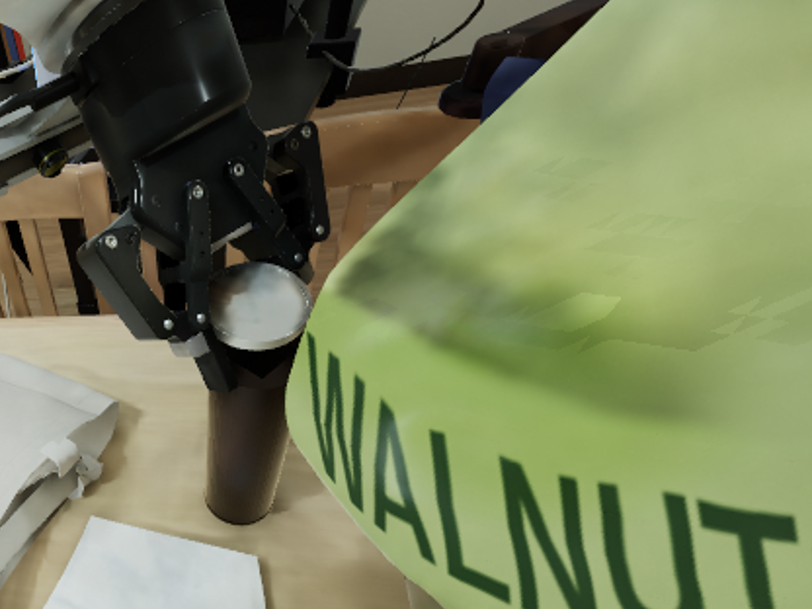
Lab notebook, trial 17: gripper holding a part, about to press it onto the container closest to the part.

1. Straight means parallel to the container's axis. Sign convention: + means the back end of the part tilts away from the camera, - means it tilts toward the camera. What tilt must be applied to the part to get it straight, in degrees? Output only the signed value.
+5.4
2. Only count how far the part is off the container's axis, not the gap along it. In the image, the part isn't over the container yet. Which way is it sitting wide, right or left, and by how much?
Left, 6.1 mm
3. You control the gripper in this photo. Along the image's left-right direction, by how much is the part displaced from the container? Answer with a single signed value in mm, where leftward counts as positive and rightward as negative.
+6.1 mm
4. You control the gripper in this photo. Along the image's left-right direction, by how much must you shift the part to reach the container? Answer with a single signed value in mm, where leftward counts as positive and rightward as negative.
-6.1 mm
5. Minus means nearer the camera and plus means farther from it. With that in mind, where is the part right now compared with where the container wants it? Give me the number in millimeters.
+8.2 mm
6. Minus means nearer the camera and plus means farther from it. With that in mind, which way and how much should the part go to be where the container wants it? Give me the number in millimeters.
-8.2 mm
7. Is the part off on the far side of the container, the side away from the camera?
Yes
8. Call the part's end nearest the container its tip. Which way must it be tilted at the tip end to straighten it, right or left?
right
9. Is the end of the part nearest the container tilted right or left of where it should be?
left
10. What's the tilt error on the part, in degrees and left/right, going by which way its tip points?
5.8° left
